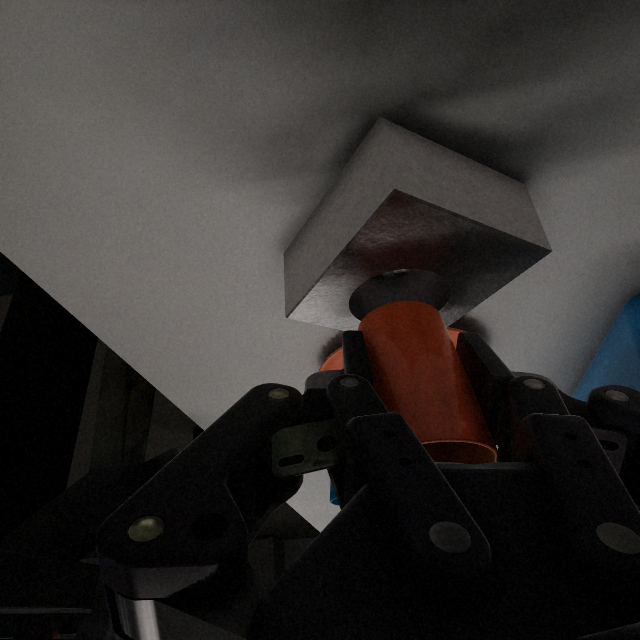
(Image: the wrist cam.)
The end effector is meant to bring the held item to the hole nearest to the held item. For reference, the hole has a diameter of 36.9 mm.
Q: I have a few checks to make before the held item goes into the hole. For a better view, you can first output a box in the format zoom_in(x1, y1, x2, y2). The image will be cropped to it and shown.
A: zoom_in(260, 180, 540, 460)
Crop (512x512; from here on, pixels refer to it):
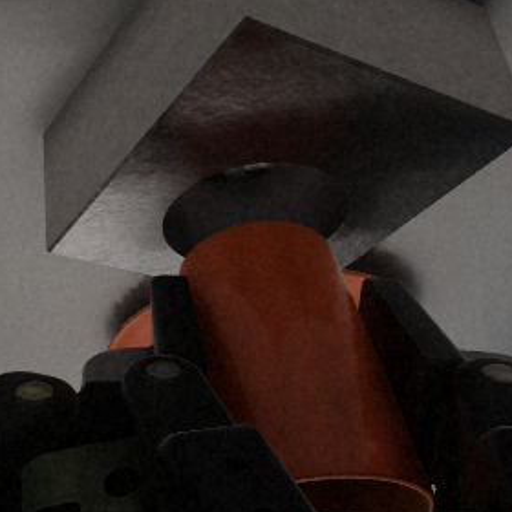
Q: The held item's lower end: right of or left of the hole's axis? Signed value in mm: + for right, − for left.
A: -1.6
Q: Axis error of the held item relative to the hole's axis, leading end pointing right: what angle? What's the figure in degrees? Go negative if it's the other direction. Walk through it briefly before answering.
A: Leading end at [254, 268]
30 mm back along its center line: [282, 403]
If it were straight, that would be at [279, 410]
The difference has a component of 4.5 px right
At about 5.7 px/mm, that's 4.5 / 5.7 = 0.8 mm
Its back end leans asin(0.8 / 30) = 2° that way, so its leading end points left
So: -2
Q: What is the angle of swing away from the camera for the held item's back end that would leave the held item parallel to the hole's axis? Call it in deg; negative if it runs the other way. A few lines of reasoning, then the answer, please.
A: Leading end at [254, 268]
30 mm back along its center line: [282, 403]
If it were straight, that would be at [279, 410]
The difference has a component of 6.1 px closer to the camera
At about 2.07 px/mm, that's 6.1 / 2.07 = 2.9 mm
Its back end leans asin(2.9 / 30) = 6° that way, so its leading end points farther from the camera
So: +6
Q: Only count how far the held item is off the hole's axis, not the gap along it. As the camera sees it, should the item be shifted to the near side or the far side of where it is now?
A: the near side
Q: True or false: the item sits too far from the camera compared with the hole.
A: True
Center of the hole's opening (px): [254, 220]
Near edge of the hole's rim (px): [245, 165]
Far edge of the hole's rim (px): [262, 265]
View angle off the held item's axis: 54°
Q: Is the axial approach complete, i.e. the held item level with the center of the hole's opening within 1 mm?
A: No
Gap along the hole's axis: 9.0 mm
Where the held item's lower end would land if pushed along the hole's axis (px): [248, 230]
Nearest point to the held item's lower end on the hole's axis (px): [261, 258]
